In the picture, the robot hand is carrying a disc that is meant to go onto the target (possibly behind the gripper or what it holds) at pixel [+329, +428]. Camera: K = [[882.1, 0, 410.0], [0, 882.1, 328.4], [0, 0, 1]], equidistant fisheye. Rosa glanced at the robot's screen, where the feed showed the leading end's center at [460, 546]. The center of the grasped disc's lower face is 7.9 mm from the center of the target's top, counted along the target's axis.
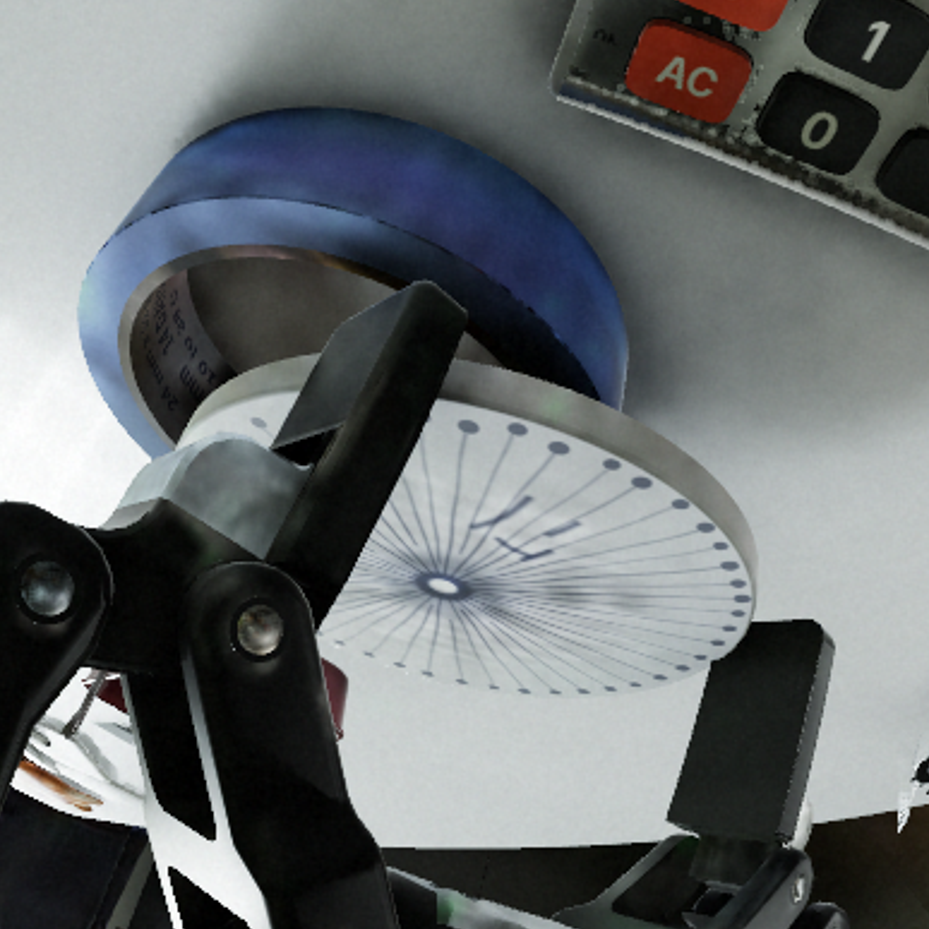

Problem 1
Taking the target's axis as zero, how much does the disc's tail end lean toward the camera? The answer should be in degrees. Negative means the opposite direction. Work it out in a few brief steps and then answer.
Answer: Leading end at [460, 546]
10 mm back along its center line: [446, 596]
If it were straight, that would be at [446, 595]
The difference has a component of 1.0 px away from the camera
At about 2.72 px/mm, that's 1.0 / 2.72 = 0.4 mm
Its tail end leans asin(0.4 / 10) = 2° that way, so its leading end points toward the camera
So: -2

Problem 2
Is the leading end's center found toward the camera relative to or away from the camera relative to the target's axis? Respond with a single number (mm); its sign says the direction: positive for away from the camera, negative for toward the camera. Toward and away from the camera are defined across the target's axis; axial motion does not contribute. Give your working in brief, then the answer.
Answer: Leading end at [460, 546], target at [329, 428]
Gap along the axis ≈ 7.9 mm
Pushed straight on, it lands at [470, 510]
Its miss has a component of 32.2 px away from the camera
Scale that way ≈ 3.18 px/mm
Offset = 32.2 / 3.18 = 10.1 mm
So: +10.1

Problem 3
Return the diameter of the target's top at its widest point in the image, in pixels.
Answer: 566

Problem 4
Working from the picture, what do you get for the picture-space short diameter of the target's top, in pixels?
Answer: 336

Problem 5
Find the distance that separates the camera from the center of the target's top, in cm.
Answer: 15.1 cm

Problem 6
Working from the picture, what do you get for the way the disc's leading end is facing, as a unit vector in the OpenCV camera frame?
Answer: [0.27, -0.71, 0.65]

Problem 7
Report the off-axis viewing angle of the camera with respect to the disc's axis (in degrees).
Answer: 62
